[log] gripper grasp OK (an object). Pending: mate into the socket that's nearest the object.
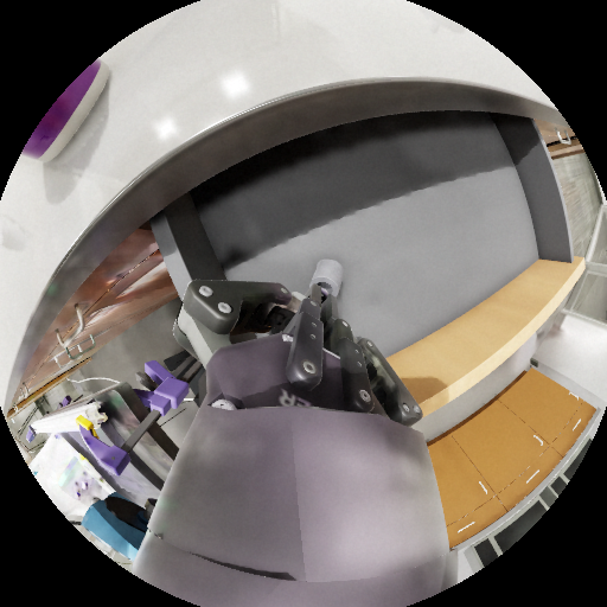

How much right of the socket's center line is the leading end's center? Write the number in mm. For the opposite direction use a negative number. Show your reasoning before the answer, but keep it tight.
Leading end at x=321, y=292, socket at x=323, y=289
Gap along the axis ≈ 2.5 mm
Pushed straight in, it lands at x=322, y=290
Its miss has a component of 1.0 px left
Scale that way ≈ 1.26 px/mm
Offset = 1.0 / 1.26 = 0.8 mm
So: -0.8
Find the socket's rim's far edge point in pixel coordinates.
x=321, y=295
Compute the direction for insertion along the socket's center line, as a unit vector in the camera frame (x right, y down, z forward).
[0.30, -0.66, 0.69]
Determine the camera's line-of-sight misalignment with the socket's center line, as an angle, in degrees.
41°
